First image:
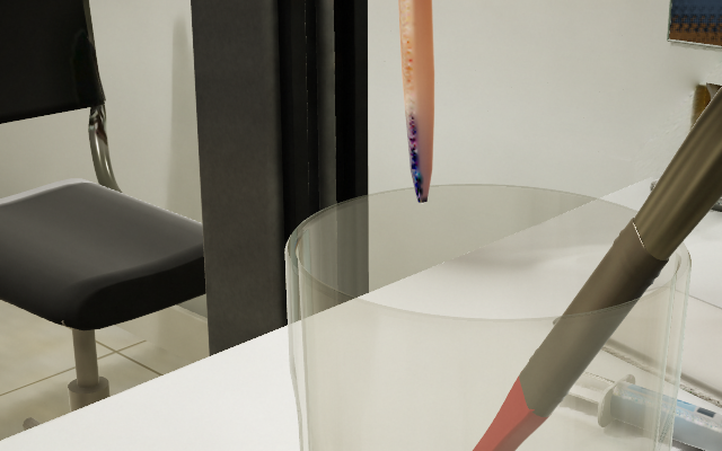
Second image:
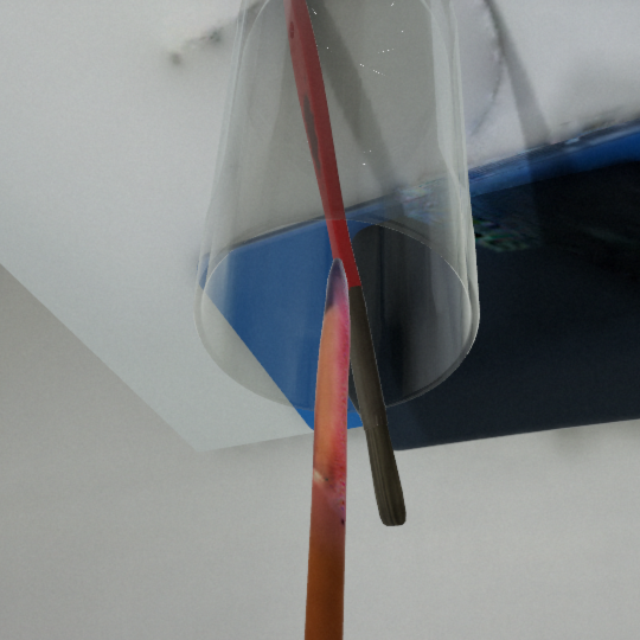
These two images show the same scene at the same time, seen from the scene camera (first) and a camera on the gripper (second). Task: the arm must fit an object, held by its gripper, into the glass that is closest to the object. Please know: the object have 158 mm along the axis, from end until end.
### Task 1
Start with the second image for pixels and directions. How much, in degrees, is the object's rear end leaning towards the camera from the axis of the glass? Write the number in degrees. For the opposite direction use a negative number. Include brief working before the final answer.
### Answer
If it were straight, the object would be seen about 44° from end-on
It's seen about 39° from end-on
Its rear end leans 44 - 39 = 5° towards the camera, so its leading end points away from the camera
Final answer: 5
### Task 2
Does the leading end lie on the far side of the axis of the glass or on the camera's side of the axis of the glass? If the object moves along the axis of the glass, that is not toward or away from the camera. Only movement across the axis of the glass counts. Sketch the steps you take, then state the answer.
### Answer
The second image: leading end at (337, 260), glass at (335, 333)
The first image: leading end at (422, 203), glass at (485, 242)
Let g be the gap along the axis, d the offset away from the second image's camera, and s the offset to the right in the second image
s ≈ -0.2 mm
In the second image it looks -17.6 mm out along the axis: 0.76 g + 0.64 d = -17.6
In the first image it looks 8.4 mm out along the axis: 0.94 g - 0.29 d + 0.18 s = 8.4
Solving: g = 0.4 mm, d = -27.9 mm
Final answer: camera's side
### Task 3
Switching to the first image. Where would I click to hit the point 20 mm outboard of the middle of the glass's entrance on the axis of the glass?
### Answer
(487, 149)
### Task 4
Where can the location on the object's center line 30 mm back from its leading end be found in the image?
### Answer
(418, 72)
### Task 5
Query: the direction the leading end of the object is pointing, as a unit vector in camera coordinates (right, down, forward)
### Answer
[0.04, 0.97, 0.25]
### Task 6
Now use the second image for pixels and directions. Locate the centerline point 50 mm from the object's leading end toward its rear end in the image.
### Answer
(331, 418)
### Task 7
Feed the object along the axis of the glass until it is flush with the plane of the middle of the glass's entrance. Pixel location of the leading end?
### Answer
(337, 259)
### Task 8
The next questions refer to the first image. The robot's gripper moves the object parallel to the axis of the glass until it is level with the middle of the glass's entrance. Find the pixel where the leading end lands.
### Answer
(422, 205)
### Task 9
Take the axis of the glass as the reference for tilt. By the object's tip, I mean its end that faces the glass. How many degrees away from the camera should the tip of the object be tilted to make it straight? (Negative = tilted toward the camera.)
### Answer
4°
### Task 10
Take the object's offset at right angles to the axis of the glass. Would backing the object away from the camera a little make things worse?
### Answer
Yes
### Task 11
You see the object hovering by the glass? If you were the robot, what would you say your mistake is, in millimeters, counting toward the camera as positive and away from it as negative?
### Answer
-24.0 mm
